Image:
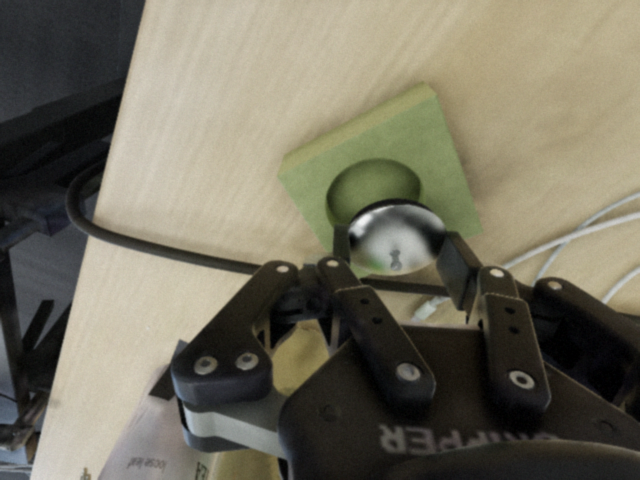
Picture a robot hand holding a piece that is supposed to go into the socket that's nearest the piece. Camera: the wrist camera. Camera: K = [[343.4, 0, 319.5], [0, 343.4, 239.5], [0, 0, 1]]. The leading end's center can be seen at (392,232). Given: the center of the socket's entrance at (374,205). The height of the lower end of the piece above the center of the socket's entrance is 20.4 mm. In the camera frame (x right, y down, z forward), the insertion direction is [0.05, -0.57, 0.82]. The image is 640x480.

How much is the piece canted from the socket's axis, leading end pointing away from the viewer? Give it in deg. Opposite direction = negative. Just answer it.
-11
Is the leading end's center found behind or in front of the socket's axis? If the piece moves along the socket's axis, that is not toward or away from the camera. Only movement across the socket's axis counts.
Behind
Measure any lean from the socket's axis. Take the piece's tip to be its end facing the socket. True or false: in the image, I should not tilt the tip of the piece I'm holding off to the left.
False
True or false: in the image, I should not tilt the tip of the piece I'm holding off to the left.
False
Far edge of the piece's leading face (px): (397,261)
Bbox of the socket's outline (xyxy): [325, 158, 425, 245]
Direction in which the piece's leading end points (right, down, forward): [0.05, -0.73, 0.69]
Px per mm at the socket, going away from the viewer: 1.6
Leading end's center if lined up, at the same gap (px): (377,225)
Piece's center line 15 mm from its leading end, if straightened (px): (396,250)
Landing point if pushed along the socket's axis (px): (387,212)
